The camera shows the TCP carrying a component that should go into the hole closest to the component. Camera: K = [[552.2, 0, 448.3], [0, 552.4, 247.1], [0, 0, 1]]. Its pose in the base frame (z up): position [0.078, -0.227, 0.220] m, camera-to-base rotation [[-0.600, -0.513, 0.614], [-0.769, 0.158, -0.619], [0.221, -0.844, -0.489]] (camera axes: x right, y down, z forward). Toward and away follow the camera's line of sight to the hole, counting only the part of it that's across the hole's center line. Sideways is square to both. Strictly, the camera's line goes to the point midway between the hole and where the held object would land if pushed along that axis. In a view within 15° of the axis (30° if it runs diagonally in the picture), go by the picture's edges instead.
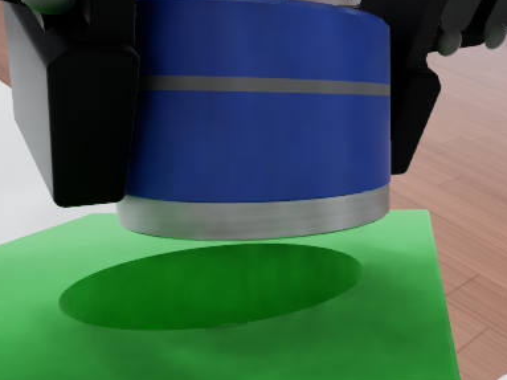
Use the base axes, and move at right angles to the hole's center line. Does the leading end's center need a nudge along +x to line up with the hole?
Yes

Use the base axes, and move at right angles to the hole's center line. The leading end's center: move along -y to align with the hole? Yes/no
No

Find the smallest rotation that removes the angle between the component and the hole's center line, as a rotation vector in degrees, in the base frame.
[-1, 1, 0]

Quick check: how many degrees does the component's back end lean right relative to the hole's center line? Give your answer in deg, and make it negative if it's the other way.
1

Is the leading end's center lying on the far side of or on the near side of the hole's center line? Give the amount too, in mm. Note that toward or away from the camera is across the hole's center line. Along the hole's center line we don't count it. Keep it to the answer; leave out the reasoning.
Near side, 5.0 mm

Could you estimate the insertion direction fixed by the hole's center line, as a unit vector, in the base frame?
[-0.34, 0.00, -0.94]

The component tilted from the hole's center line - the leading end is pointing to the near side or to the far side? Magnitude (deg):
Far side, 1°

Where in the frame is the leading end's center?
(263, 211)

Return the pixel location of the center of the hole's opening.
(224, 276)

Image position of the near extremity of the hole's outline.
(223, 326)

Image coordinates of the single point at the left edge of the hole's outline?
(63, 292)

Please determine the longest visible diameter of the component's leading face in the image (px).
271 px

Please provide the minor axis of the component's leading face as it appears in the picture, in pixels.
49 px

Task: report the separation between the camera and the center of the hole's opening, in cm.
9.5 cm

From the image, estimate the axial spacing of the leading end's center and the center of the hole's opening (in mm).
11.0 mm

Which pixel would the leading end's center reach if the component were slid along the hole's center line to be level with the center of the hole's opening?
(269, 281)
